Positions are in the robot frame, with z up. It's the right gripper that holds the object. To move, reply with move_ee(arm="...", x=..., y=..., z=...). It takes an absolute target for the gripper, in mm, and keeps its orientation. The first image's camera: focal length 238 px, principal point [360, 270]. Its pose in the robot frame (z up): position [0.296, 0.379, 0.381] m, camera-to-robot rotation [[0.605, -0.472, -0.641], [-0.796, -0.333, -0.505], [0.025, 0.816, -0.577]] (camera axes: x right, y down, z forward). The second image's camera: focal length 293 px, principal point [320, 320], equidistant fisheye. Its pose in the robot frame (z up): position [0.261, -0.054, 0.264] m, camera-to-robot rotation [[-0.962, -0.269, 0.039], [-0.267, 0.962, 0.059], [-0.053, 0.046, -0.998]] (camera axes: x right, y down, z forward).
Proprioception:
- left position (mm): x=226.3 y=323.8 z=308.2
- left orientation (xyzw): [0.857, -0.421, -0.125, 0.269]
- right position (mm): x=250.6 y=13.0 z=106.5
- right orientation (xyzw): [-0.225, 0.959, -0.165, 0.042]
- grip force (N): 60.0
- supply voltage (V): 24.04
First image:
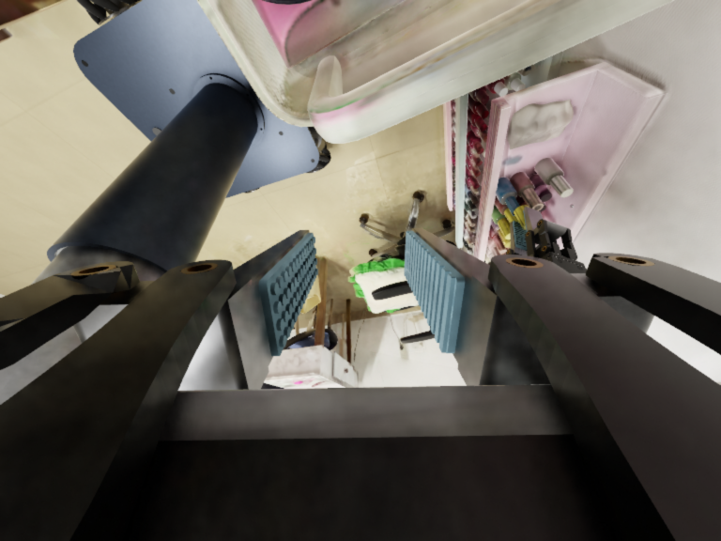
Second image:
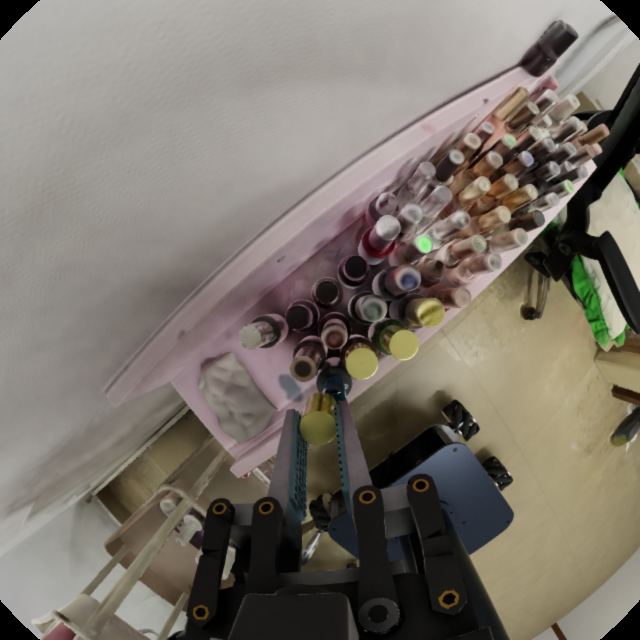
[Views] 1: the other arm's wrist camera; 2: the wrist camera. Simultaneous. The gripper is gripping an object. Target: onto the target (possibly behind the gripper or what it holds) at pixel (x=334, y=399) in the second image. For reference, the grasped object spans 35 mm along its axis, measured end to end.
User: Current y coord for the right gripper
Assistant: 13.0 mm
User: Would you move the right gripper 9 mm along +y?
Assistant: move_ee(arm="right", x=250.6, y=22.0, z=106.5)
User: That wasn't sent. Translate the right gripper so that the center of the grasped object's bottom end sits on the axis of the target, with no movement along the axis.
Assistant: move_ee(arm="right", x=243.7, y=6.7, z=106.5)
